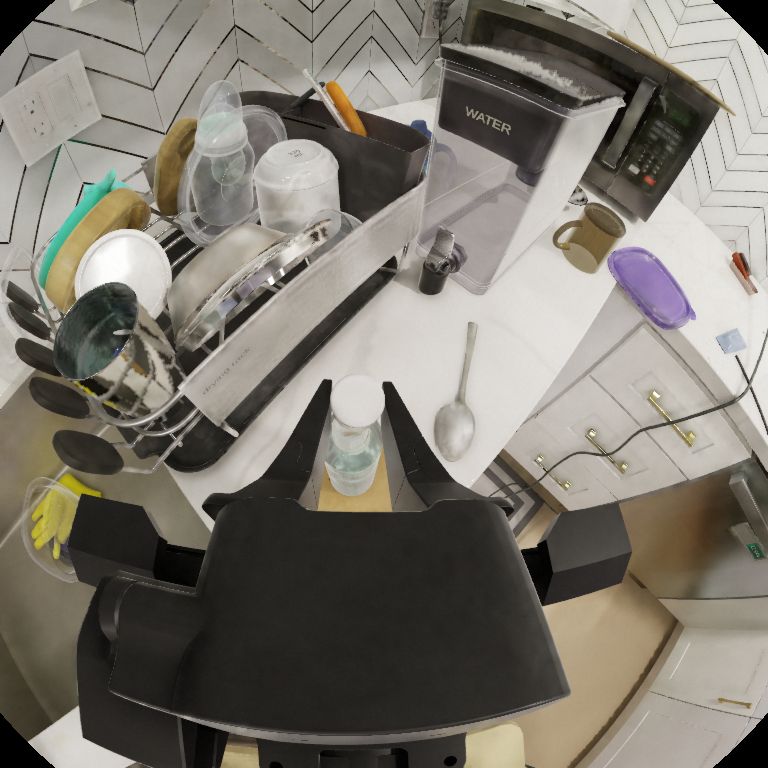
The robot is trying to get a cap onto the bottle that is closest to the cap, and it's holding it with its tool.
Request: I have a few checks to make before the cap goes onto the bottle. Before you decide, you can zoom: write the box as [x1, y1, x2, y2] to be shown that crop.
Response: [300, 360, 410, 470]
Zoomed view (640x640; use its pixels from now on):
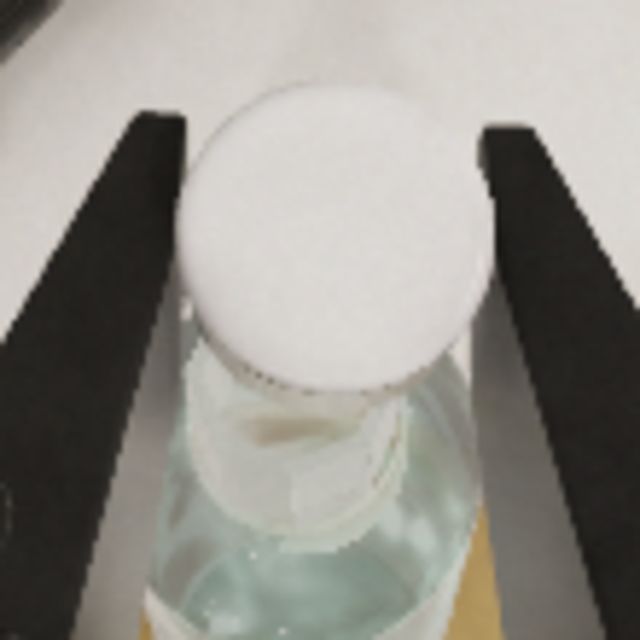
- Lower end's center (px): [330, 270]
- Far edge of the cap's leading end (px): [330, 128]
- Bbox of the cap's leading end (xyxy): [185, 128, 474, 414]
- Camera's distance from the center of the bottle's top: 17.0 cm
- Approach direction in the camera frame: [-0.08, 0.43, 0.90]
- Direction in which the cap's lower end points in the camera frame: [-0.09, 0.18, 0.98]
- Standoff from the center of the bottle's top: 10.4 mm
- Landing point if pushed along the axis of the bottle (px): [329, 315]
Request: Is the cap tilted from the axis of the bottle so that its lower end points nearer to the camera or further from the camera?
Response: Further
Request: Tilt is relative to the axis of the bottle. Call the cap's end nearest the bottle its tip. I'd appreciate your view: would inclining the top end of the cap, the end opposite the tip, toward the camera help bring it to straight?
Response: No
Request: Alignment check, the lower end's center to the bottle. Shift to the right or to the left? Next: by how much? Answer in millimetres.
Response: Left, 3.0 mm
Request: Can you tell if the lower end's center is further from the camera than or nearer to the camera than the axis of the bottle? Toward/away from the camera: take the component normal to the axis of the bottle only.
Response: Further
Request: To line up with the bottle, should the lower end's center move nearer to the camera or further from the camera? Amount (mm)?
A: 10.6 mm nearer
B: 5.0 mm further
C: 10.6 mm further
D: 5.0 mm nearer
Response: D
